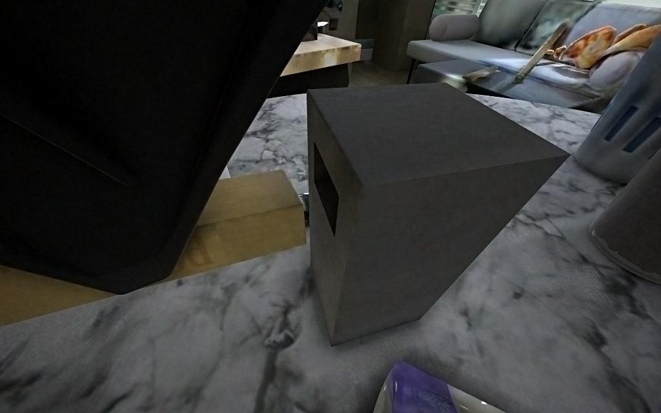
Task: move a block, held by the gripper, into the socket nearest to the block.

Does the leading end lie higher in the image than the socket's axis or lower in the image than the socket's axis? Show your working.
Leading end at (294, 203), socket at (323, 187)
Gap along the axis ≈ 10.0 mm
Pushed straight in, it lands at (324, 199)
Its miss has a component of 11.7 px down in the image
Scale that way ≈ 3.03 px/mm
Offset = 11.7 / 3.03 = 3.9 mm
=> Lower
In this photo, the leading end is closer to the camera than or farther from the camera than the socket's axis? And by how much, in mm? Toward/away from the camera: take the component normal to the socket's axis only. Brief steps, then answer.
Leading end at (294, 203), socket at (323, 187)
Gap along the axis ≈ 10.0 mm
Pushed straight in, it lands at (324, 199)
Its miss has a component of 1.6 px farther from the camera
Scale that way ≈ 0.63 px/mm
Offset = 1.6 / 0.63 = 2.5 mm
=> Farther, 2.5 mm
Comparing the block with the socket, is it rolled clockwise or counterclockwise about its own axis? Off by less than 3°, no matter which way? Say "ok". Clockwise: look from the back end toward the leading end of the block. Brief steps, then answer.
Across its leading end, its midline runs from (292, 183) to (296, 221)
Matched to the socket, that would run from (293, 186) to (295, 218)
So it's rolled about 13° counterclockwise
=> Counterclockwise
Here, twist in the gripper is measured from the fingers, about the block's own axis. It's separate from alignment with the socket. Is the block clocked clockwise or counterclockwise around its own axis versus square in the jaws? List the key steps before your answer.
Across its leading end, its midline runs from (292, 183) to (296, 221)
Square in the fingers, that would run from (293, 186) to (295, 218)
So it's rolled about 12° counterclockwise
=> Counterclockwise
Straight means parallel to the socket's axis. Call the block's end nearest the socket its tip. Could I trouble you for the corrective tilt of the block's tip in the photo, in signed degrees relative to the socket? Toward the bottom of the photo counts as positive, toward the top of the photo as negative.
+3°
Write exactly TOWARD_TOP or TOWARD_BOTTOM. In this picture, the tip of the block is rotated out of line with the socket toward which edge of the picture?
TOWARD_TOP
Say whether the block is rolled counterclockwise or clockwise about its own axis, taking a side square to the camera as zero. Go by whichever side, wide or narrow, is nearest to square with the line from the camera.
Clockwise
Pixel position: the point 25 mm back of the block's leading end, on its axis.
(211, 221)
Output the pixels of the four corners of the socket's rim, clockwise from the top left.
(313, 140), (339, 196), (334, 238), (314, 181)
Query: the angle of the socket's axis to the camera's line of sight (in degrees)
78°
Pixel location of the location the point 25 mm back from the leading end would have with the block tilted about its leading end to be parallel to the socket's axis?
(212, 217)
